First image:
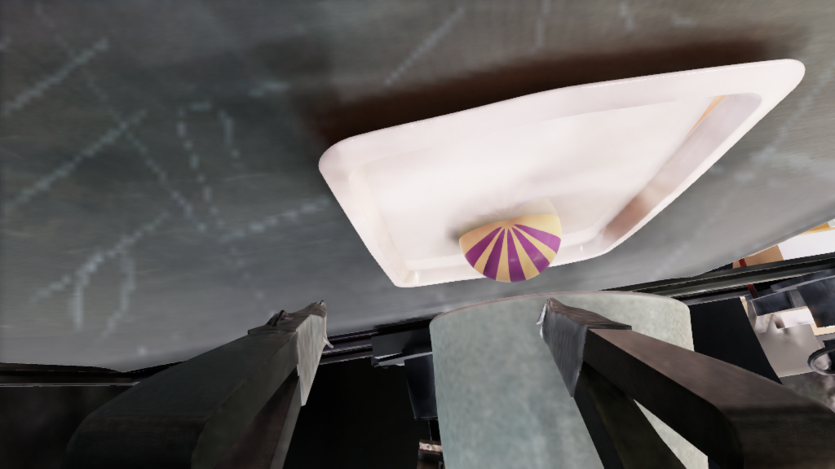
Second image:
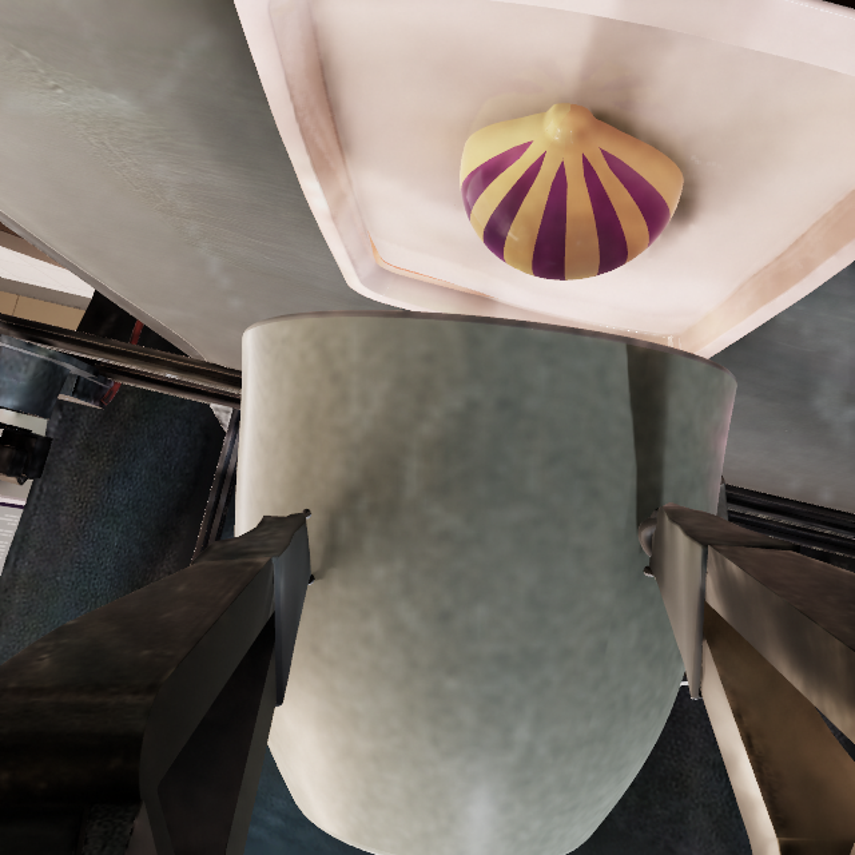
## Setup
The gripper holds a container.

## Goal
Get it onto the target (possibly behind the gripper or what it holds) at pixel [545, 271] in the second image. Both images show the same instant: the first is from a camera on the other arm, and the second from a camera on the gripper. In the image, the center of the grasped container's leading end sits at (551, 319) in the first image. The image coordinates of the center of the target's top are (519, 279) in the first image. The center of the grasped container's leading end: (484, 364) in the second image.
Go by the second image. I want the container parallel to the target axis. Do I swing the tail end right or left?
Left

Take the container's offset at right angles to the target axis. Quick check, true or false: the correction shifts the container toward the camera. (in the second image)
True

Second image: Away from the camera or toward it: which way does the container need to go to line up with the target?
toward

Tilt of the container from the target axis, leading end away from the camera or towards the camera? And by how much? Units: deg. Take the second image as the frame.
Towards, 4°

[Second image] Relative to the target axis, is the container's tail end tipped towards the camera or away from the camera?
Away

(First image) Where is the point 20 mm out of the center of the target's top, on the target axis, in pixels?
(528, 315)

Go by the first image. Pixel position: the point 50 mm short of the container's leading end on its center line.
(563, 425)

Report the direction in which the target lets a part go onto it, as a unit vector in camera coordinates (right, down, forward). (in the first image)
[-0.15, -0.94, 0.31]

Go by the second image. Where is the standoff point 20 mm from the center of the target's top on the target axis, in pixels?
(528, 345)

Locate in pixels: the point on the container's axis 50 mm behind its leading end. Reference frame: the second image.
(466, 555)

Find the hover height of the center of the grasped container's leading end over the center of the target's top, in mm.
25 mm

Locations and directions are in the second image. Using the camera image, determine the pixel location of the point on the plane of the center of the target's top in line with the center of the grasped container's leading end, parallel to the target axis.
(505, 274)

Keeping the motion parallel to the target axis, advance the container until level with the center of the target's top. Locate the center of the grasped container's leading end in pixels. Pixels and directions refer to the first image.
(540, 272)
